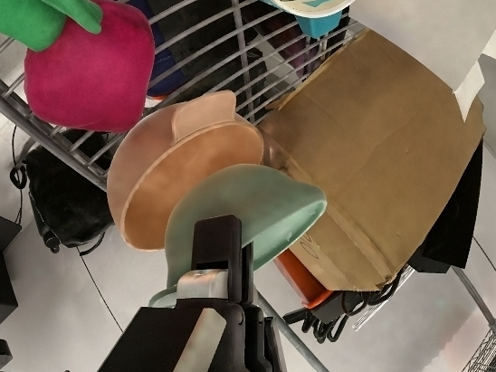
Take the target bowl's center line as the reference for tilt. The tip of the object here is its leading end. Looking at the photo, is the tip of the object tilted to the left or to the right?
To the right.

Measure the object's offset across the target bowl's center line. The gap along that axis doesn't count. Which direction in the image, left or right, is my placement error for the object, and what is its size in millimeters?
Right, 5.4 mm

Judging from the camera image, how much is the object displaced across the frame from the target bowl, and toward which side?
5.4 mm toward the right

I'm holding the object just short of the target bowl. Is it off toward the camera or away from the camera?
It's off away from the camera.

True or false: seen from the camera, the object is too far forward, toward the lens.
False

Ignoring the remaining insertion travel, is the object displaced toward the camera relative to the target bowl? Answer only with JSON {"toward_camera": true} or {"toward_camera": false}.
{"toward_camera": false}
